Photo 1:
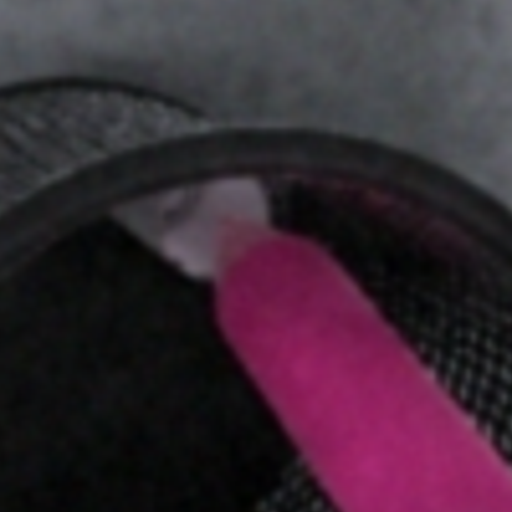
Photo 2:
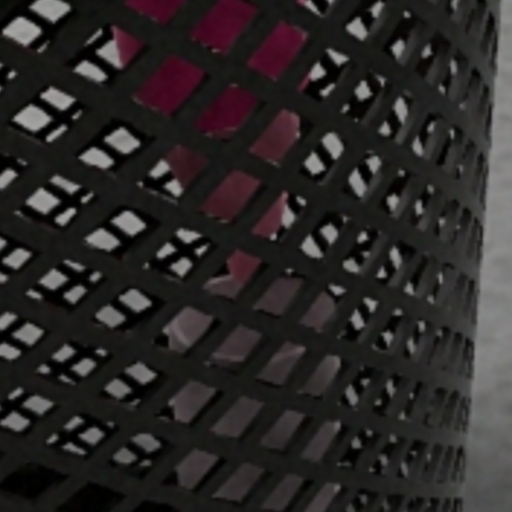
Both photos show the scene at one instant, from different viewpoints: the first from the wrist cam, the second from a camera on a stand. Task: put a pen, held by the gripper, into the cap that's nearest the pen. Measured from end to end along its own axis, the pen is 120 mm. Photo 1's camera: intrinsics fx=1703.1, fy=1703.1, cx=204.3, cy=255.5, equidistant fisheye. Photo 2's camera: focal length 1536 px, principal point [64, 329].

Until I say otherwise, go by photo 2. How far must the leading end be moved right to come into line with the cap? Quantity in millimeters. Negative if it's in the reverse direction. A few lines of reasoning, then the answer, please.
Leading end at [252, 278], cap at [252, 314]
Gap along the axis ≈ 4.0 mm
Pushed straight in, it lands at [253, 314]
Its miss has a component of 0.9 px right
Scale that way ≈ 10.63 px/mm
Offset = 0.9 / 10.63 = 0.1 mm
Answer: -0.1
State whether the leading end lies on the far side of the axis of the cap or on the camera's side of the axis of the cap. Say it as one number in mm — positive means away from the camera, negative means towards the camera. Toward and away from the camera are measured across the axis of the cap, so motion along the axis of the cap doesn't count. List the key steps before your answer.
Photo 2: leading end at [252, 278], cap at [252, 314]
Photo 1: leading end at [224, 224], cap at [216, 220]
Let g be the gap along the axis, d the offset away from photo 2's camera, and s the offset to the right in photo 2
s ≈ 0.1 mm
In photo 2 it looks 3.4 mm out along the axis: 0.85 g + 0.53 d = 3.4
In photo 1 it looks 1.2 mm out along the axis: 0.33 g - 0.83 d + 0.45 s = 1.2
Solving: g = 3.9 mm, d = 0.2 mm
Answer: 0.2
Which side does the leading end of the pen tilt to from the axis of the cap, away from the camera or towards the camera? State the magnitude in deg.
11° away
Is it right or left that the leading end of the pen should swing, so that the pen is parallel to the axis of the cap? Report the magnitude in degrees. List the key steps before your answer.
Leading end at [252, 278]
20 mm back along its center line: [223, 104]
If it were straight, that would be at [245, 80]
The difference has a component of 22.6 px left
At about 11.76 px/mm, that's 22.6 / 11.76 = 1.9 mm
Its back end leans asin(1.9 / 20) = 5° that way, so its leading end points right
Answer: 5° left
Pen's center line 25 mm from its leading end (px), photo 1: [283, 303]
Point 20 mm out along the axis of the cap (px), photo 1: [262, 248]
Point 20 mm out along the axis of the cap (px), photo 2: [245, 123]
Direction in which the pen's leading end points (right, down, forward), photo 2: [0.21, 0.72, 0.66]
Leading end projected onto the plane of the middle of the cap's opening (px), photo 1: [216, 219]
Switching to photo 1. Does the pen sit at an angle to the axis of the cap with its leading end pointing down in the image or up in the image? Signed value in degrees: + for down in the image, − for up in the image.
-12
